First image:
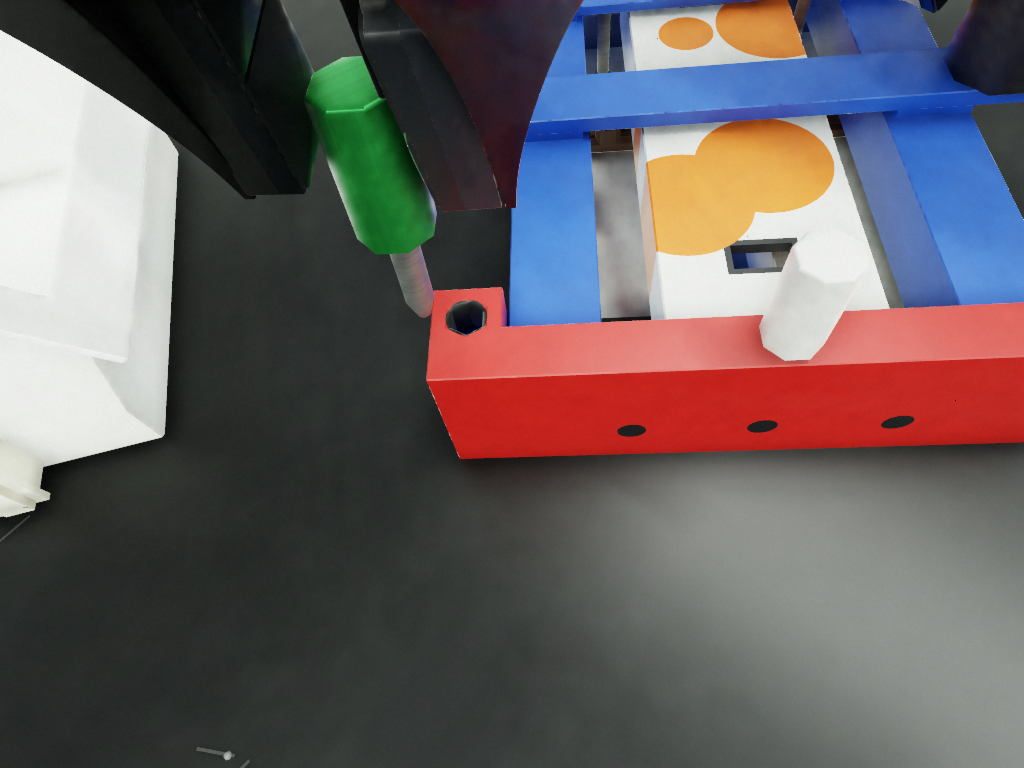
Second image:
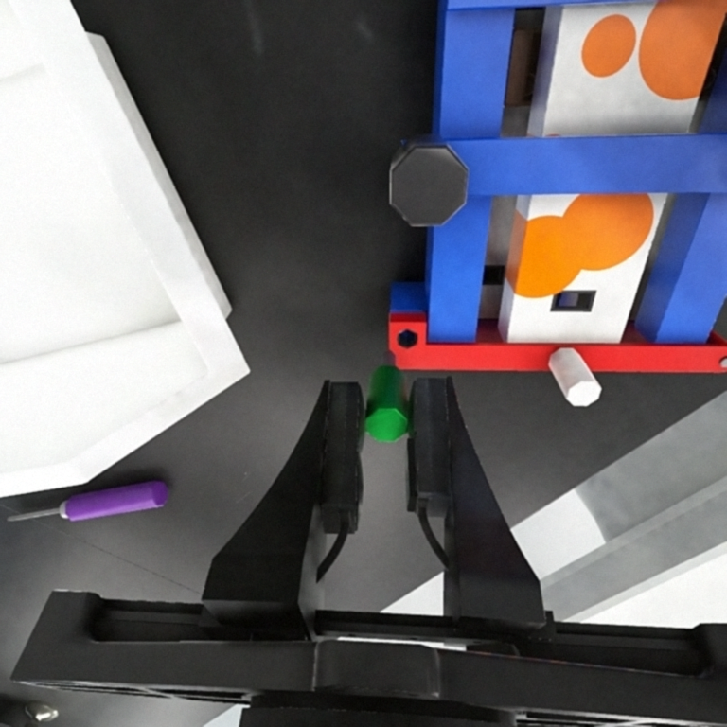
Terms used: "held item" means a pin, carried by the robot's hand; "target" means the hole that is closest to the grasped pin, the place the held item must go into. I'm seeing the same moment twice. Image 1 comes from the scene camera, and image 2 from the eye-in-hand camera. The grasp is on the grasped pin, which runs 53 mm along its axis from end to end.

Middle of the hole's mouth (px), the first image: (466,316)
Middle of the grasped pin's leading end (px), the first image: (424,313)
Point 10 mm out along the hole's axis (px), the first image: (459,289)
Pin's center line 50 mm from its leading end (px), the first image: (357,99)
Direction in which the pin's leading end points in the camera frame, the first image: [0.09, 0.55, 0.83]
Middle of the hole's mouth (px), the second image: (407,338)
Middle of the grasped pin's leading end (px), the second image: (389,352)
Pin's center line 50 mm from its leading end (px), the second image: (386,420)
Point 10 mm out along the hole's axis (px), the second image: (407,350)
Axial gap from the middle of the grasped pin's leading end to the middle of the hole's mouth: 6.5 mm
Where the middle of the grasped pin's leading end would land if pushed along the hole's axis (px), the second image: (389,344)
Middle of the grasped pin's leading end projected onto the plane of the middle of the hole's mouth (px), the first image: (430,330)

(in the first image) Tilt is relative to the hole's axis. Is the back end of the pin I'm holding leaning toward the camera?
No.

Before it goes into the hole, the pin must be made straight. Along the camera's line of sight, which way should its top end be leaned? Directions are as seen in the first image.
Toward the camera

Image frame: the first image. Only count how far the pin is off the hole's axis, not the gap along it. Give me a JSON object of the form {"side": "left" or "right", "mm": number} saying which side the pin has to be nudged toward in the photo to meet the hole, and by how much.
{"side": "right", "mm": 8.4}

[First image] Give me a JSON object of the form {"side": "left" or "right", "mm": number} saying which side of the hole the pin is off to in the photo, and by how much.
{"side": "left", "mm": 8.4}

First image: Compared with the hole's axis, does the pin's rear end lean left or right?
Right

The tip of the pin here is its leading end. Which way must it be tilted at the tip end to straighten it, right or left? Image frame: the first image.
right

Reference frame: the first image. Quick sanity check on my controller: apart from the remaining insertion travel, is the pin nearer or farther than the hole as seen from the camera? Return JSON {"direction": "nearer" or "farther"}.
{"direction": "nearer"}

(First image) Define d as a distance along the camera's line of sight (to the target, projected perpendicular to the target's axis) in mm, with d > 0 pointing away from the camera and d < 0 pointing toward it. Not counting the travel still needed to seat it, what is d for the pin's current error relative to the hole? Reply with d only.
-0.6
